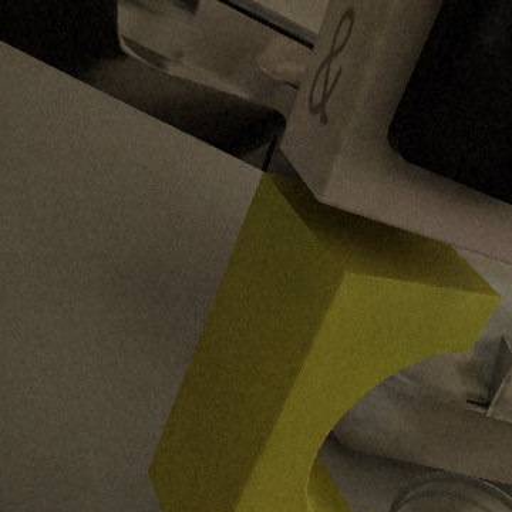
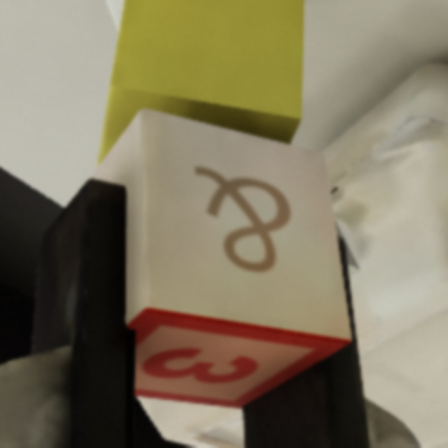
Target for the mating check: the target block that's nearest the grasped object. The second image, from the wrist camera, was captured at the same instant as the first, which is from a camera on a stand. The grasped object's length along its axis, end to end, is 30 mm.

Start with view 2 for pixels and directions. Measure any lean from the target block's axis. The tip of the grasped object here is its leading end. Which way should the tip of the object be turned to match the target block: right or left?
Right
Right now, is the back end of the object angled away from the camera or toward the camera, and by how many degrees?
Away from the camera, 2 degrees
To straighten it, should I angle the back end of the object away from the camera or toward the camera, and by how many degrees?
Toward the camera, 2 degrees
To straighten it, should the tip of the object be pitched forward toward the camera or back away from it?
The tip should be pitched back away from the camera.
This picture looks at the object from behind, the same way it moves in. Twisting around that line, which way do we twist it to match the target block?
Counterclockwise.
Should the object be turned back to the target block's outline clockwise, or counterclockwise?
counterclockwise
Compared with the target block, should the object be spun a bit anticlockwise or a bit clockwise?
anticlockwise
